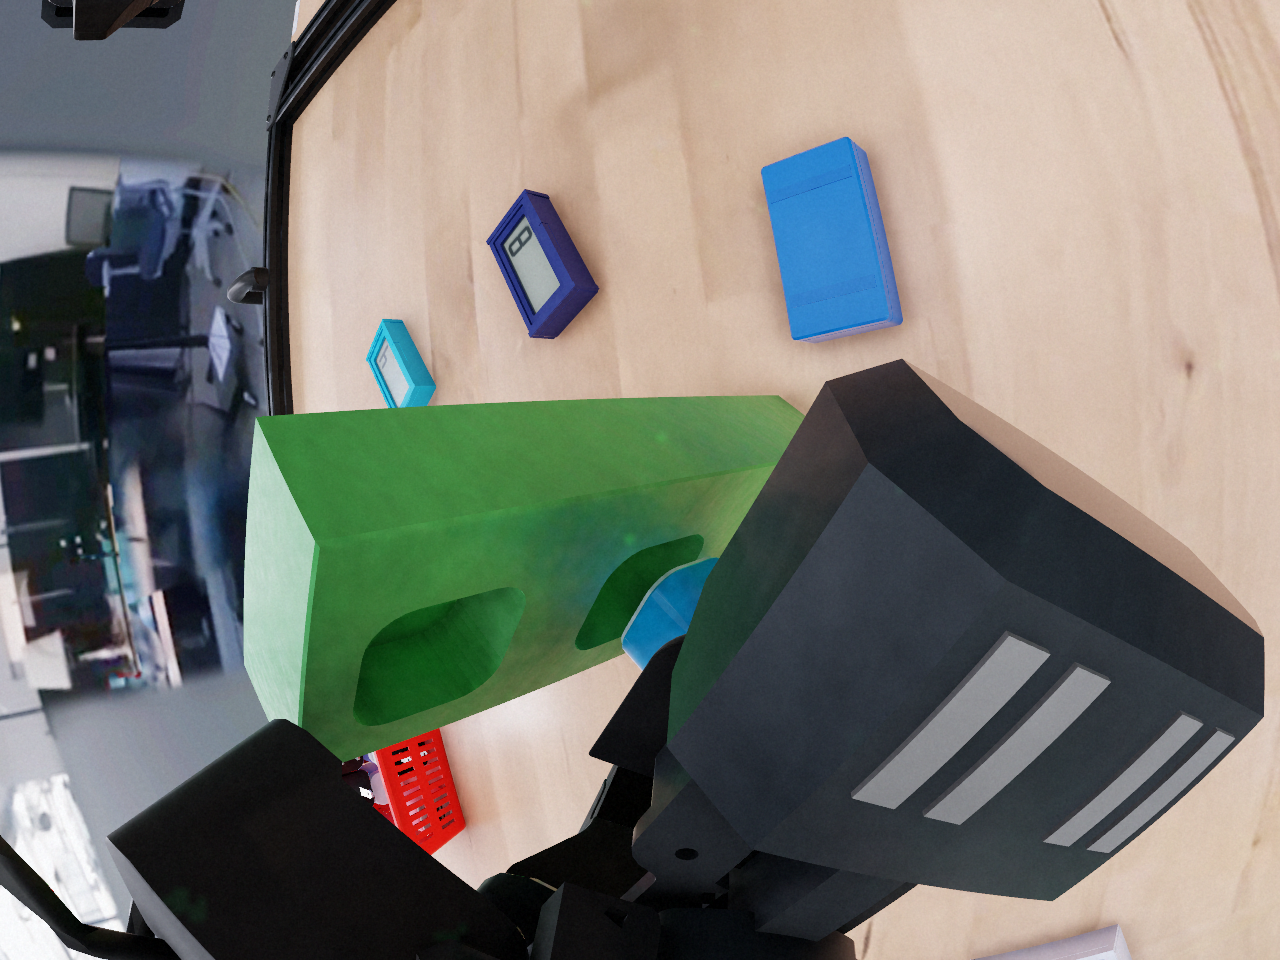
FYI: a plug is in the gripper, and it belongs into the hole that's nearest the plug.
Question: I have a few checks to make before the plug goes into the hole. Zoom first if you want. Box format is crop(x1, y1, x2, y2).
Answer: crop(520, 450, 780, 710)
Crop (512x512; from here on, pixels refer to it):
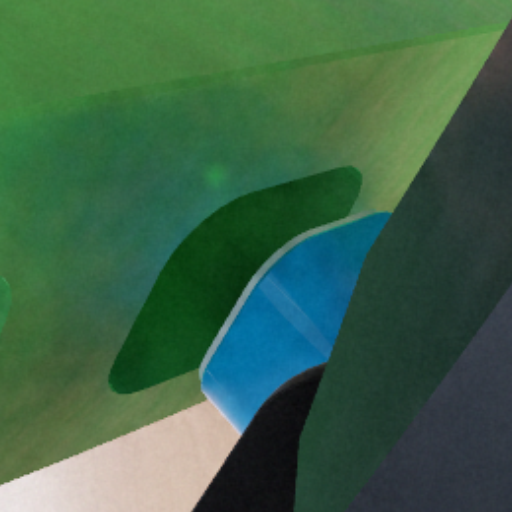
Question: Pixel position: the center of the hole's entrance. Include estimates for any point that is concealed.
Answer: [238, 282]
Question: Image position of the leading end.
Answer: [287, 291]
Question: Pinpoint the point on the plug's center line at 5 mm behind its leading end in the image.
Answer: [312, 315]
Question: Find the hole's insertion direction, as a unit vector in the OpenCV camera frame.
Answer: [-0.64, -0.60, 0.48]
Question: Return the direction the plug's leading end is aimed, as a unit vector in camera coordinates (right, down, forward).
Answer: [-0.66, -0.60, 0.46]
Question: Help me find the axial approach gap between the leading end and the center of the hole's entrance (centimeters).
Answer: 0.13
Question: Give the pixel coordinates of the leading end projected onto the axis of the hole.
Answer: [245, 288]
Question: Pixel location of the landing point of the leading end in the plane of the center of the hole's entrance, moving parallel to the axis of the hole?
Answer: [281, 284]
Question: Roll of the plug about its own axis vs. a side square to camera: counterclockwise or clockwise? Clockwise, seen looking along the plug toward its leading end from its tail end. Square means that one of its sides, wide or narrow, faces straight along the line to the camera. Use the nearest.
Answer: Counterclockwise
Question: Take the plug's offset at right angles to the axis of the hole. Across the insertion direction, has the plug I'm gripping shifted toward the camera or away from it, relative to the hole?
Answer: It has shifted away from the camera.
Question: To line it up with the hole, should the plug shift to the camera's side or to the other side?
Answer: the camera's side
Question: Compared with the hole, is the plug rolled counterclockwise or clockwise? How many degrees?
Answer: 2° clockwise
